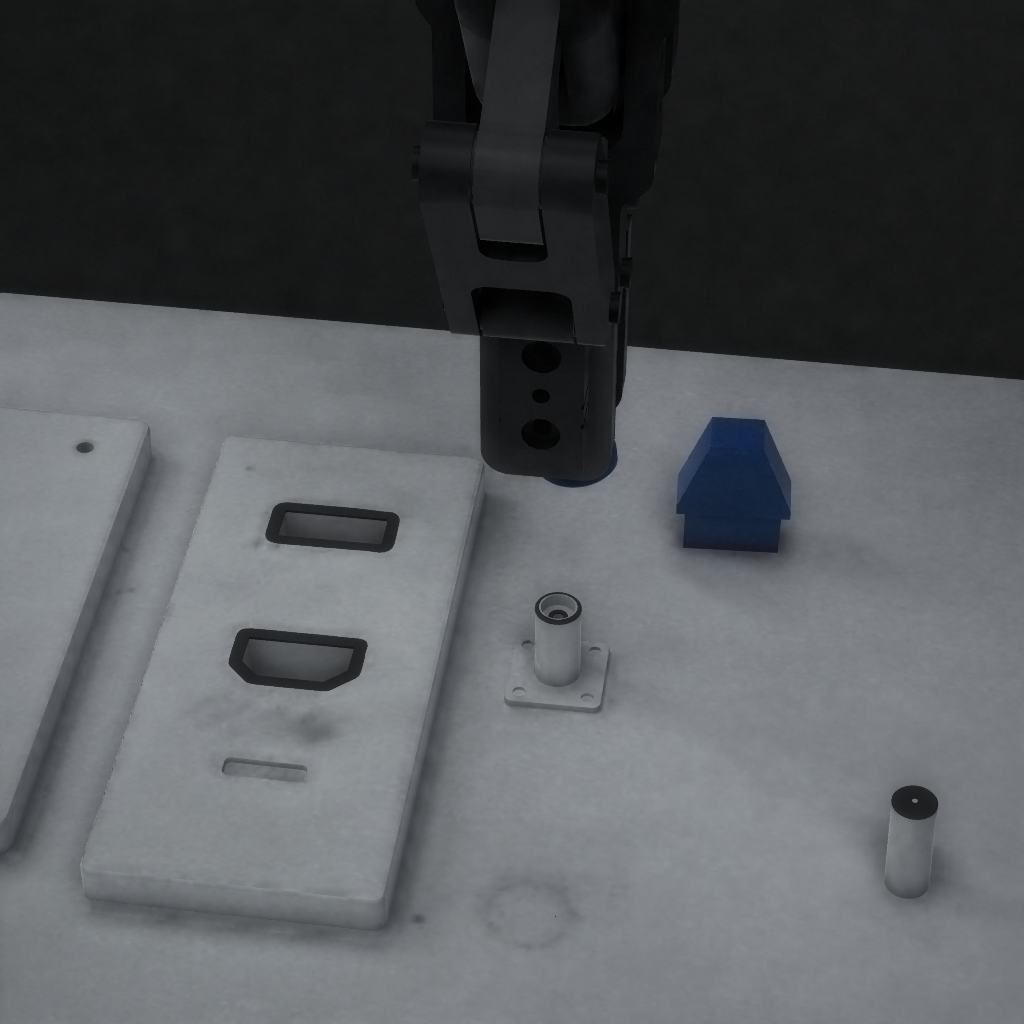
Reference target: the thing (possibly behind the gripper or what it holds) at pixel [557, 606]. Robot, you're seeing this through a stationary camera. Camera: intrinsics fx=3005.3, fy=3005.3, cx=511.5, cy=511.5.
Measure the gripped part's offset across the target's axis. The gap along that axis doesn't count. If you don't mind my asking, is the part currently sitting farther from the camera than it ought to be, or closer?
farther
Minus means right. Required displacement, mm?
2.6 mm
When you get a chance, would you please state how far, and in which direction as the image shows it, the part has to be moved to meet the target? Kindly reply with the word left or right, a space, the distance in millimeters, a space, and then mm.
left 2.6 mm
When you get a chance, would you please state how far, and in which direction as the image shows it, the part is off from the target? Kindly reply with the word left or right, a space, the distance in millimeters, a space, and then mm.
right 2.6 mm
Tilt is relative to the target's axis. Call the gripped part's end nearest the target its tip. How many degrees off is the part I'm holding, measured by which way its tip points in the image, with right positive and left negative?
8°
